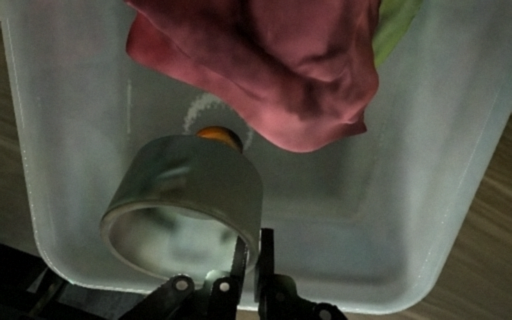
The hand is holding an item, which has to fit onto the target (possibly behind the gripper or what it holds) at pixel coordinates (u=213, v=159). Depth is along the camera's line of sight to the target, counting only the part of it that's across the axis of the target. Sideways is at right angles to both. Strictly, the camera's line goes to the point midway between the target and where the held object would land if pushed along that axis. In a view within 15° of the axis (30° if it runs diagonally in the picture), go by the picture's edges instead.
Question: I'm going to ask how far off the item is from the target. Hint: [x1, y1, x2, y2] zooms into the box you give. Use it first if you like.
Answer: [80, 50, 300, 270]
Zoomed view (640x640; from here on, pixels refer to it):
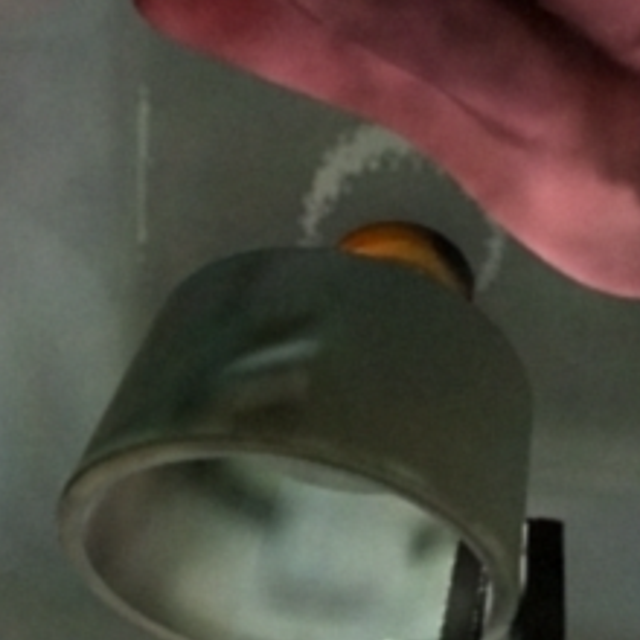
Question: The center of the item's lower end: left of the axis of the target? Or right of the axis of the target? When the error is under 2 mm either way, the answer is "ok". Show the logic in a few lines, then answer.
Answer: Leading end at [343, 395], target at [389, 318]
Gap along the axis ≈ 54.0 mm
Pushed straight on, it lands at [374, 312]
Its miss has a component of 16.0 px left
Scale that way ≈ 3.6 px/mm
Offset = 16.0 / 3.6 = 4.4 mm
Answer: Left
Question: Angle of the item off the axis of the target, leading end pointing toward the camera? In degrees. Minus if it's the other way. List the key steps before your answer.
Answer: Leading end at [343, 395]
30 mm back along its center line: [311, 511]
If it were straight, that would be at [318, 463]
The difference has a component of 55.7 px away from the camera
At about 4.47 px/mm, that's 55.7 / 4.47 = 12.5 mm
Its rear end leans asin(12.5 / 30) = 25° that way, so its leading end points toward the camera
Answer: 25
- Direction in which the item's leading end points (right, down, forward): [0.08, -0.70, 0.71]
